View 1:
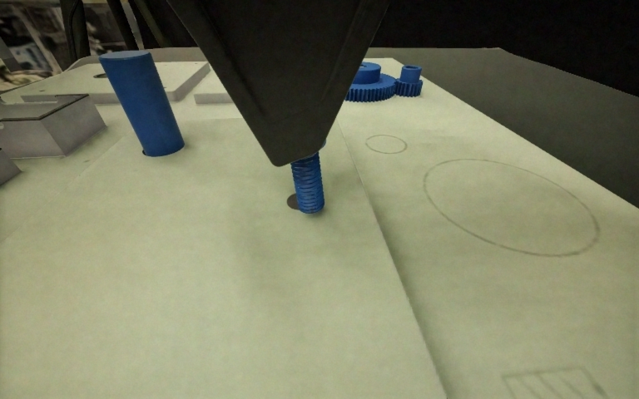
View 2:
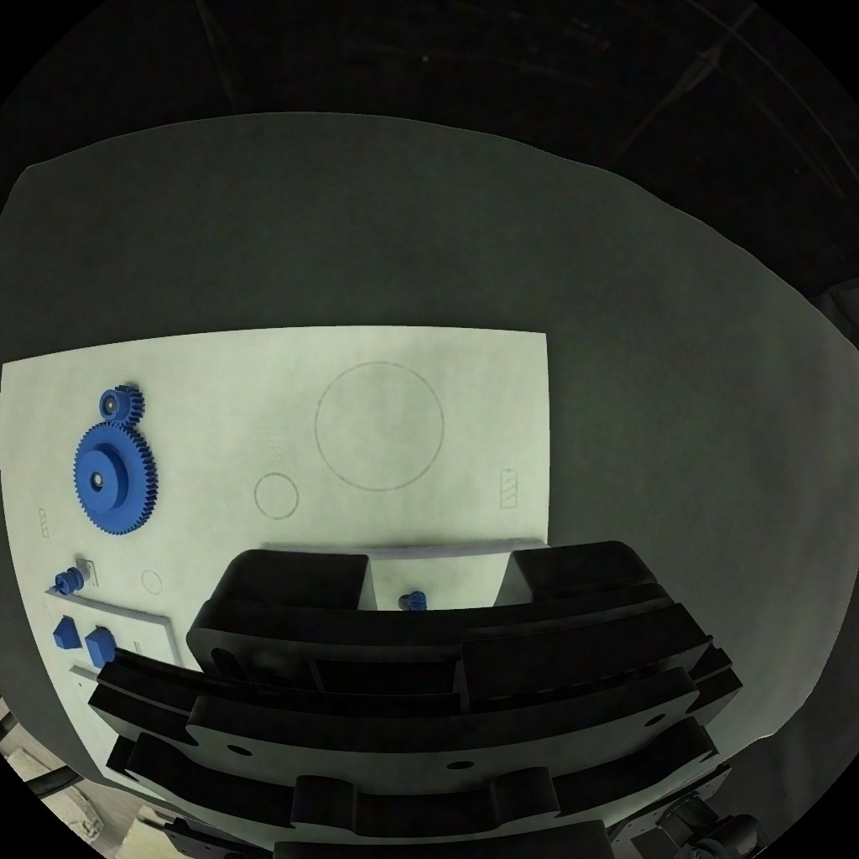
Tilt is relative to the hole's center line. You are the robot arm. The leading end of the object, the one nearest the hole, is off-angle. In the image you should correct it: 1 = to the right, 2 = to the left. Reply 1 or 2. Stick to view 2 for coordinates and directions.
2

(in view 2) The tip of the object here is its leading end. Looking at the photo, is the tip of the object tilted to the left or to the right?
To the right.

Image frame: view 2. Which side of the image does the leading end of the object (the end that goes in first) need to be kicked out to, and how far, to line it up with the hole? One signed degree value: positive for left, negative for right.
5.5°

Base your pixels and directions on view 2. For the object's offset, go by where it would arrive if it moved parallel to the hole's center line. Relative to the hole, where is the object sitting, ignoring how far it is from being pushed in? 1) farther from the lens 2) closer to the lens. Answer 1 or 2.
2

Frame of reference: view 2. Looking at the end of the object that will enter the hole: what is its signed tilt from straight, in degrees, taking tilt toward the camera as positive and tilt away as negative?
4.9°

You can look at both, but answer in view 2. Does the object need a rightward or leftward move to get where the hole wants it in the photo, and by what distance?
Leftward, 5.2 mm
